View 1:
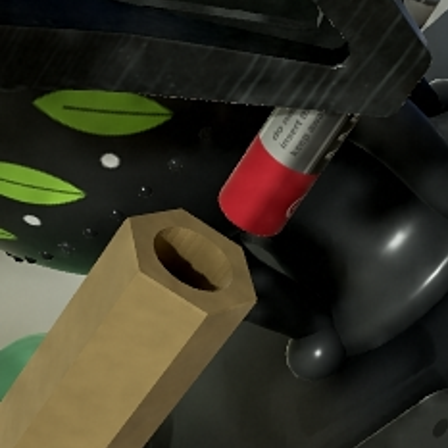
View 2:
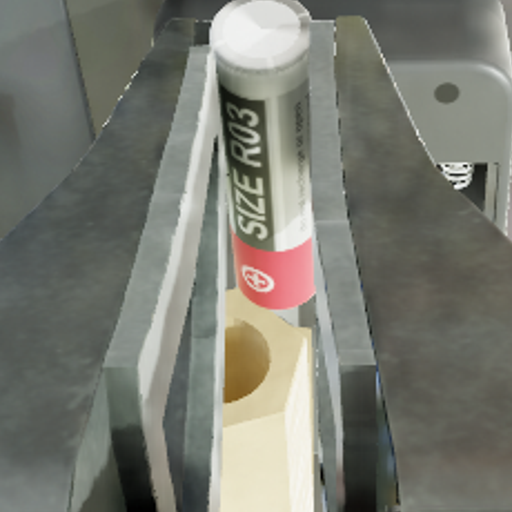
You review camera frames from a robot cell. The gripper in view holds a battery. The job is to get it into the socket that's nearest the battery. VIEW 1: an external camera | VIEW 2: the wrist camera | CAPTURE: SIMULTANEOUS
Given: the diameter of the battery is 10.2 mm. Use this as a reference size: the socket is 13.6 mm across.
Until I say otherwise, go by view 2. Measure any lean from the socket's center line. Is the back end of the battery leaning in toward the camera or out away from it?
toward
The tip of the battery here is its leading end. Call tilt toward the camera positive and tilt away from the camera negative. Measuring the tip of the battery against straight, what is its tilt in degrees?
-2°
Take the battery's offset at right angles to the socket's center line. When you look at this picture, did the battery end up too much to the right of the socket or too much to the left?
right
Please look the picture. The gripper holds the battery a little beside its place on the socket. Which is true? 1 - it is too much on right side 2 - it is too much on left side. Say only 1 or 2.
1
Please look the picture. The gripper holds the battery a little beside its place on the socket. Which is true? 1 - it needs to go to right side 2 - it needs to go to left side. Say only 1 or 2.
2
